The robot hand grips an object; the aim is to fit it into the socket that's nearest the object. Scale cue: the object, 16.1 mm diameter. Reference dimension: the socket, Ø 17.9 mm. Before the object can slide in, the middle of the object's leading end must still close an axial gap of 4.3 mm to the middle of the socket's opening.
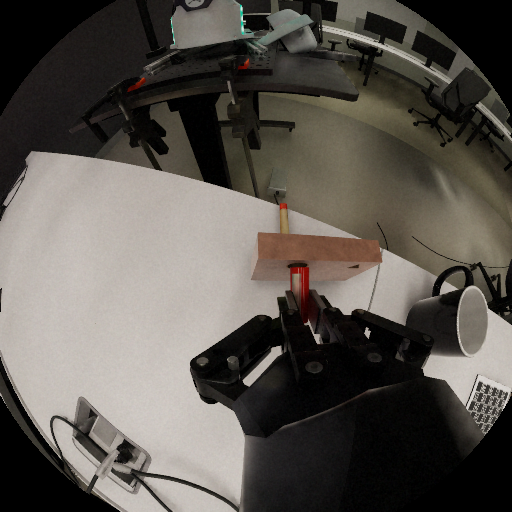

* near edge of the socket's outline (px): x=297, y=262
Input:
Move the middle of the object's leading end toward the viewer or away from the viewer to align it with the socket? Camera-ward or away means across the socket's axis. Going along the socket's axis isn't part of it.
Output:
away
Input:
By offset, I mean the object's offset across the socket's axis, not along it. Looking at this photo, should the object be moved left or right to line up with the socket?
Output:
It should be moved left.
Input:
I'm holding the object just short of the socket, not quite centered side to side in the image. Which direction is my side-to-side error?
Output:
Rightward.
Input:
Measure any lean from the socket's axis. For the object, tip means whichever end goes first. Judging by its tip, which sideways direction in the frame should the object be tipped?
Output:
Left
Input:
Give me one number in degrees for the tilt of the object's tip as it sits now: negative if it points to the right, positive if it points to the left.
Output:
-2.8°
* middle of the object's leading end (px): x=299, y=267
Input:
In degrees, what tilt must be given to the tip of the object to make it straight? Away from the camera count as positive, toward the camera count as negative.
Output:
+15.1°
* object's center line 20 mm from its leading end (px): x=299, y=291
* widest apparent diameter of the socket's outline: 20 px
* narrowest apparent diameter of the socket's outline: 6 px
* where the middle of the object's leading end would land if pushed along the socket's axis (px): x=299, y=262
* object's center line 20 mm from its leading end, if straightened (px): x=300, y=291
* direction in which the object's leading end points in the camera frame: [-0.01, -1.00, 0.08]
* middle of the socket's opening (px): x=297, y=265
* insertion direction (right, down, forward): [0.00, -0.94, 0.34]
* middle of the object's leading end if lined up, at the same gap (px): x=297, y=270
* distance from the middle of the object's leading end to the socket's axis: 10.1 mm
